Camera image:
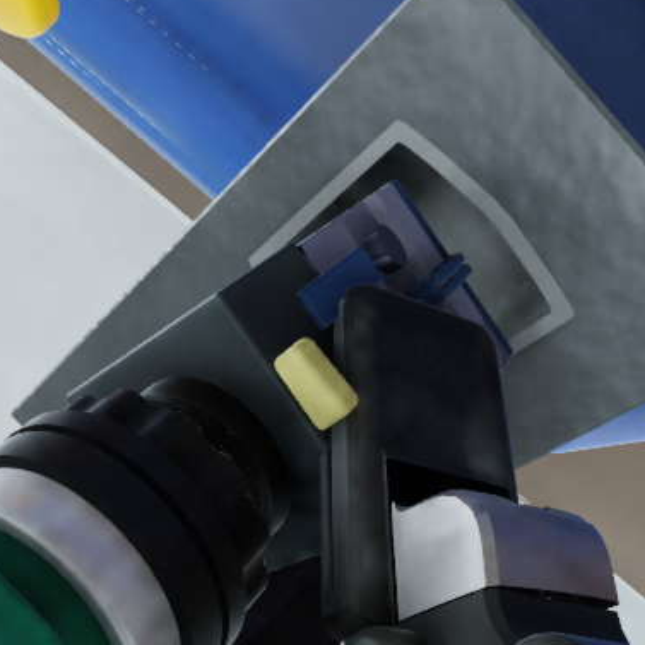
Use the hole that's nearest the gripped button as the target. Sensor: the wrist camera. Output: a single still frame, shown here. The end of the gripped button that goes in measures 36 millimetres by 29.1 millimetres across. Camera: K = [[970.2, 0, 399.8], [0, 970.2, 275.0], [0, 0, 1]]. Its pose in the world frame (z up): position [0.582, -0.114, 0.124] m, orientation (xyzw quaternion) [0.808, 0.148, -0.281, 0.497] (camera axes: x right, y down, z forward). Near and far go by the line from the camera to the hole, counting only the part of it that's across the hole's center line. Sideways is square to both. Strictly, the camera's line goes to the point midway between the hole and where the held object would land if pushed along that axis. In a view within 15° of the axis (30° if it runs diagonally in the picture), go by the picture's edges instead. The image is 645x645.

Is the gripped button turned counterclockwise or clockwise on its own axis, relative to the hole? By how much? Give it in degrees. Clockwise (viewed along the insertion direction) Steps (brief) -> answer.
Across its leading end, its midline runs from (323, 226) to (434, 388)
Matched to the hole, that would run from (316, 231) to (441, 385)
So it's rolled about 6° clockwise
Answer: Clockwise, 6°

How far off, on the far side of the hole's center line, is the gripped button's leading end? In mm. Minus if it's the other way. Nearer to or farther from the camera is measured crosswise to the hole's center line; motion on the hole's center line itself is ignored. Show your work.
Leading end at (379, 308), hole at (400, 285)
Gap along the axis ≈ 13.1 mm
Pushed straight in, it lands at (415, 264)
Its miss has a component of 25.6 px toward the camera
Scale that way ≈ 5.13 px/mm
Offset = 25.6 / 5.13 = 5.0 mm
Answer: -5.0

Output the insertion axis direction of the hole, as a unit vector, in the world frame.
[-0.17, -0.49, -0.86]

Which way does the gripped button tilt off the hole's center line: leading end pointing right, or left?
Right

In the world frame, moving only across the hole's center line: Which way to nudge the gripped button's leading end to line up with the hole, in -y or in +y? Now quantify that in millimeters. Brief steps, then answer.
Move right ≈ 0.3 mm, along [0.95, -0.32, -0.01]
Move away from the camera ≈ 5.0 mm, along [-0.26, -0.82, 0.52]
y: 0.3 × -0.32 + 5.0 × -0.82 = -4.2 mm
Answer: -y, 4.2 mm

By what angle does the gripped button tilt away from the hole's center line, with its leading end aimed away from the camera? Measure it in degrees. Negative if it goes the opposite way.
1

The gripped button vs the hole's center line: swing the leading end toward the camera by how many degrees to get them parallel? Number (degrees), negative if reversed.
1

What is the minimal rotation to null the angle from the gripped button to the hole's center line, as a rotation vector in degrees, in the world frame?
[3, 4, -3]

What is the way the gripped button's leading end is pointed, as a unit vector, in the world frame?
[-0.08, -0.53, -0.84]

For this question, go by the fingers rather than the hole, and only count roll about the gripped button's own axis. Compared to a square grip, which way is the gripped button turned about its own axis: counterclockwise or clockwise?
Clockwise

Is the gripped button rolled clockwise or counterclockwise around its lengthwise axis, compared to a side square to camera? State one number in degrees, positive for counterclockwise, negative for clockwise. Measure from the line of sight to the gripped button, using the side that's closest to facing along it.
-10
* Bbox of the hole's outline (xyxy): [256, 130, 565, 414]
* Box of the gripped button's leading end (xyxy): [261, 183, 511, 418]
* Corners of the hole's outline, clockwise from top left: (256, 270), (409, 130), (565, 303), (392, 414)
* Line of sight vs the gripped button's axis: 40°
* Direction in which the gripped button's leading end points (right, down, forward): [0.46, -0.40, 0.79]
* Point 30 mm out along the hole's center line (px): (309, 398)
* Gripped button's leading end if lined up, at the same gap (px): (364, 330)
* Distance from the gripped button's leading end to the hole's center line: 5.0 mm
